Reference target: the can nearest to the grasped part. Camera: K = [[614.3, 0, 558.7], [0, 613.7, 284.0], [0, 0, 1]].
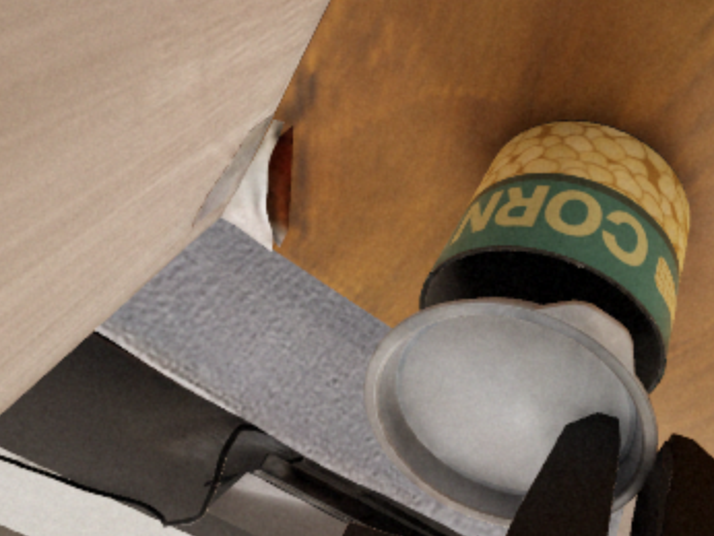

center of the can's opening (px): [538, 341]
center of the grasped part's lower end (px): [514, 404]
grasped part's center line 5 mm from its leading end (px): [509, 419]
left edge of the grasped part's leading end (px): [395, 361]
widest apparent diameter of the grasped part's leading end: 255 px
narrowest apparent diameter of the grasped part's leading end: 187 px
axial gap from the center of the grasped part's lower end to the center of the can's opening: 19.6 mm
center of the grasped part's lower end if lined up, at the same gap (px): [516, 405]
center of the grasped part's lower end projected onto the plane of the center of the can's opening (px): [537, 340]
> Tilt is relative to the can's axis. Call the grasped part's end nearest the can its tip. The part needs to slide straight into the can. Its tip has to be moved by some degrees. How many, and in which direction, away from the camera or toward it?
15.4 degrees, toward the camera.
